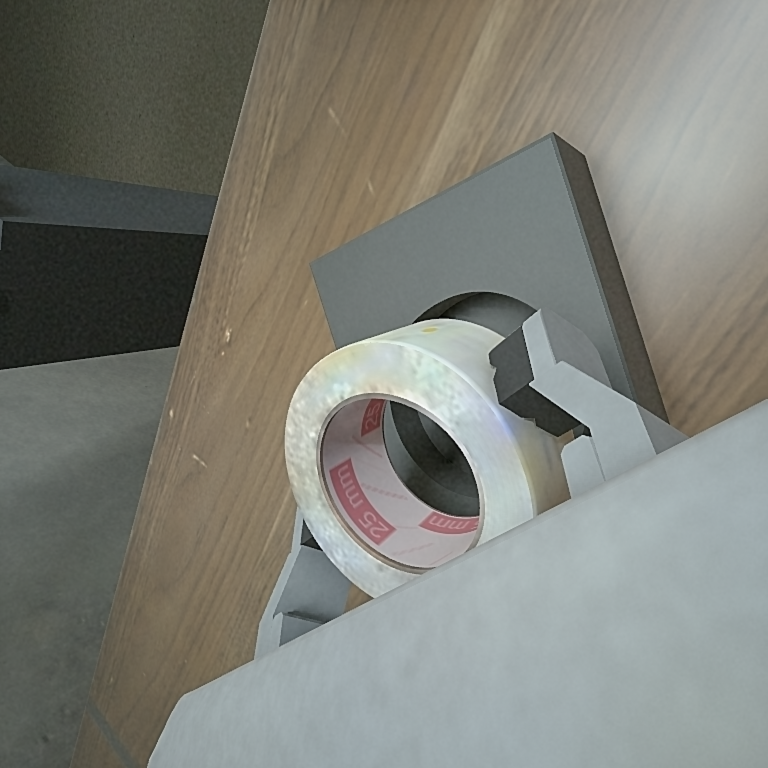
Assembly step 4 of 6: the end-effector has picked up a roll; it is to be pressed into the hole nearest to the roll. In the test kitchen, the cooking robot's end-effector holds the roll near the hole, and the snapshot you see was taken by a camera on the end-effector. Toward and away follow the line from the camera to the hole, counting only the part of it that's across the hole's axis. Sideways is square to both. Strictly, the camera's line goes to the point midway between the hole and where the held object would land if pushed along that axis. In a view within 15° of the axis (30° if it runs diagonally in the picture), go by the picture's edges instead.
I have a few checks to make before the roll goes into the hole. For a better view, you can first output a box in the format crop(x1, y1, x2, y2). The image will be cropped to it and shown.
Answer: crop(280, 150, 740, 610)
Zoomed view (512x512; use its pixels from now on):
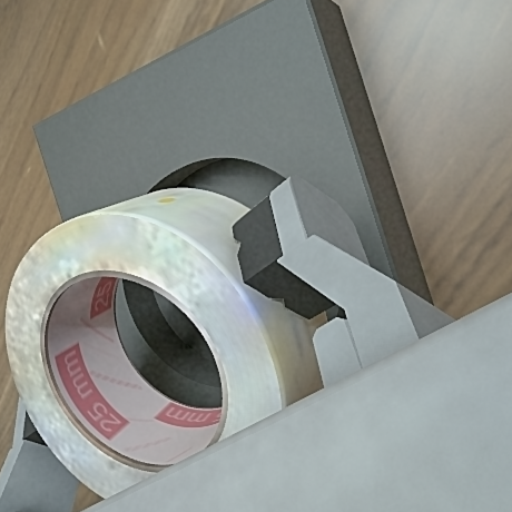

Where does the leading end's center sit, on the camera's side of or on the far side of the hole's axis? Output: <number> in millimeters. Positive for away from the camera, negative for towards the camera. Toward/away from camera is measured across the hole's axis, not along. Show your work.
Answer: Leading end at (188, 325), hole at (217, 277)
Gap along the axis ≈ 35.6 mm
Pushed straight in, it lands at (243, 293)
Its miss has a component of 14.4 px towards the camera
Scale that way ≈ 3.11 px/mm
Offset = 14.4 / 3.11 = 4.6 mm
=> -4.6

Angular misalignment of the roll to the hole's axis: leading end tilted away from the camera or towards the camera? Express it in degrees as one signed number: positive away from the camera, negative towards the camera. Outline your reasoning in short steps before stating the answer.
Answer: If it were straight, the roll would be seen about 31° from end-on
It's seen about 36° from end-on
Its tail end leans 36 - 31 = 5° away from the camera, so its leading end points towards the camera
=> -5

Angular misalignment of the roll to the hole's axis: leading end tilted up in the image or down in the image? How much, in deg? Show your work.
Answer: Leading end at (188, 325)
20 mm back along its center line: (144, 358)
If it were straight, that would be at (146, 350)
The difference has a component of 6.3 px down in the image
At about 4.73 px/mm, that's 6.3 / 4.73 = 1.3 mm
Its tail end leans asin(1.3 / 20) = 4° that way, so its leading end points up in the image
=> up, 4°

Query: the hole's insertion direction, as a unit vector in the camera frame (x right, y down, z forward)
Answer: [0.55, -0.17, 0.82]

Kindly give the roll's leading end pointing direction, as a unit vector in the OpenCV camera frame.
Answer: [0.57, -0.26, 0.78]
